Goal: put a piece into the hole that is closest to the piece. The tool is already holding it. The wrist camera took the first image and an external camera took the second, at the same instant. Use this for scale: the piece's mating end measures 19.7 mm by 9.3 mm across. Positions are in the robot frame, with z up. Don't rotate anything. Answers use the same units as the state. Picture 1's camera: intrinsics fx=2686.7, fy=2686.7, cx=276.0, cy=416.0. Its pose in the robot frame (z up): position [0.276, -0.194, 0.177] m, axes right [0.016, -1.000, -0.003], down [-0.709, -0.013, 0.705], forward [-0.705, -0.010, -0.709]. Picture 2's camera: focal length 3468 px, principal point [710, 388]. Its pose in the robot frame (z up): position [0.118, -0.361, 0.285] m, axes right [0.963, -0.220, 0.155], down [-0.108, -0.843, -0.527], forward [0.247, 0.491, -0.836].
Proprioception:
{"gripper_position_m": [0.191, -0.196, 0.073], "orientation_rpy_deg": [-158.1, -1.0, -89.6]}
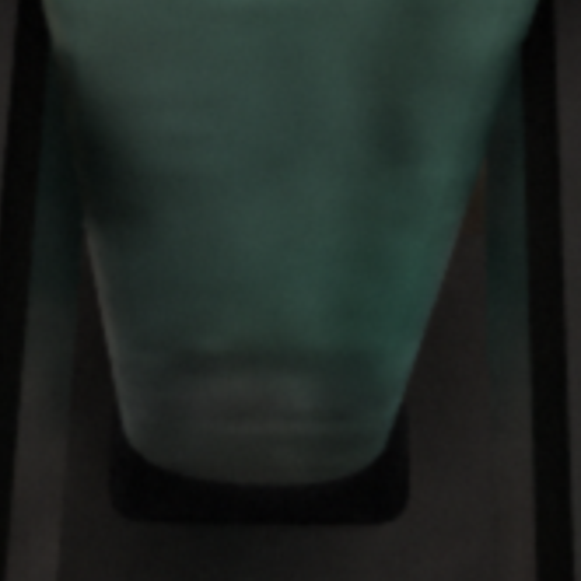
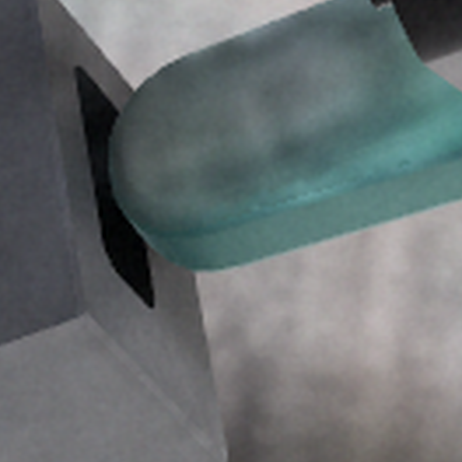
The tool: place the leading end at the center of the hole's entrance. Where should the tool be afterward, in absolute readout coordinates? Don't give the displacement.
[0.190, -0.196, 0.074]

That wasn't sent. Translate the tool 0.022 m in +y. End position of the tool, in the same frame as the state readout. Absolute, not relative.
[0.191, -0.174, 0.073]
